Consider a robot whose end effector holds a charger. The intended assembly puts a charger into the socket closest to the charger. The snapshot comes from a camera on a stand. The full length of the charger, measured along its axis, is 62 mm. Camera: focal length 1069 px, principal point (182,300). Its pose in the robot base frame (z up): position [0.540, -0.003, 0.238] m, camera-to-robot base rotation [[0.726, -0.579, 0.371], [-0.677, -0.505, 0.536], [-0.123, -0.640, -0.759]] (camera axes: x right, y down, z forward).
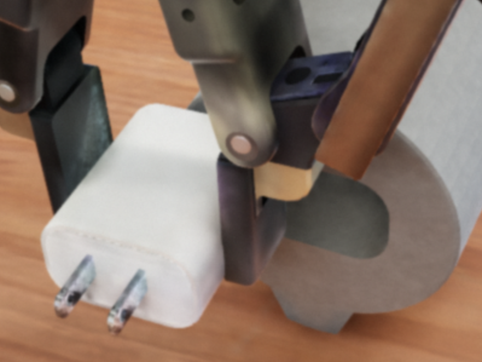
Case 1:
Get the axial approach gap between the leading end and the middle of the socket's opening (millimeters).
2.4 mm
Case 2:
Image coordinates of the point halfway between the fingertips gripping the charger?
(170,237)
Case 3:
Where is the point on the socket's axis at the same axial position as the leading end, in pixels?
(303,213)
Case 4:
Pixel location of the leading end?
(206,151)
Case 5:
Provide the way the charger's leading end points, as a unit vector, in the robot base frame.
[0.92, 0.38, -0.09]
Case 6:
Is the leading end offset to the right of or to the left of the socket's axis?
left
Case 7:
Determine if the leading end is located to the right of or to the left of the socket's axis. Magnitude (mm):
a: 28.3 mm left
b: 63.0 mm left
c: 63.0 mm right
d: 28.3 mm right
a
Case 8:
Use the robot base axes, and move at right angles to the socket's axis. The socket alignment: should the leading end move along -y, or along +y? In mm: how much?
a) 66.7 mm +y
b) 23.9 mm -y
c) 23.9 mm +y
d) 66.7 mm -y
b
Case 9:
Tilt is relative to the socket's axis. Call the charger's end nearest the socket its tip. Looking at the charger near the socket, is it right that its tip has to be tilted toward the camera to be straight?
Yes
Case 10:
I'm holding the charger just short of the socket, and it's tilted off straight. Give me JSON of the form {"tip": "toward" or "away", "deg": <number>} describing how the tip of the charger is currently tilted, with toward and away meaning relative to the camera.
{"tip": "away", "deg": 5.8}
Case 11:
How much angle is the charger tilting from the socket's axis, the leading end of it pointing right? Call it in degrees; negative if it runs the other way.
-0.4
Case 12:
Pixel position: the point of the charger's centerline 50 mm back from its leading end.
(112,286)
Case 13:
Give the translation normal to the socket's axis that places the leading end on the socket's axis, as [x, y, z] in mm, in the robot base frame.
[8.4, -23.9, -12.6]
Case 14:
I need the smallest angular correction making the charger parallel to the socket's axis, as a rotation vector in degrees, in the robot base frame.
[2, -5, -3]
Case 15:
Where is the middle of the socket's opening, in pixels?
(307,207)
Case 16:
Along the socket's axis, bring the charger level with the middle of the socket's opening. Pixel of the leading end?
(210,145)
